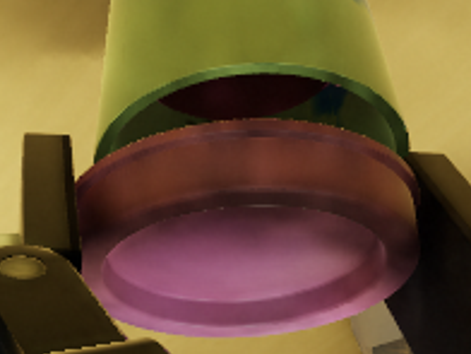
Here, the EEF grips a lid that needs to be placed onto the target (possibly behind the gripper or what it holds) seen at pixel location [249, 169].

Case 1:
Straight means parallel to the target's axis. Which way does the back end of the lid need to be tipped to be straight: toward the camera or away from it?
The back end needs to be tipped toward the camera.
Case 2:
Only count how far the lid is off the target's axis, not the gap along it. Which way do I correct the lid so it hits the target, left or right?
right
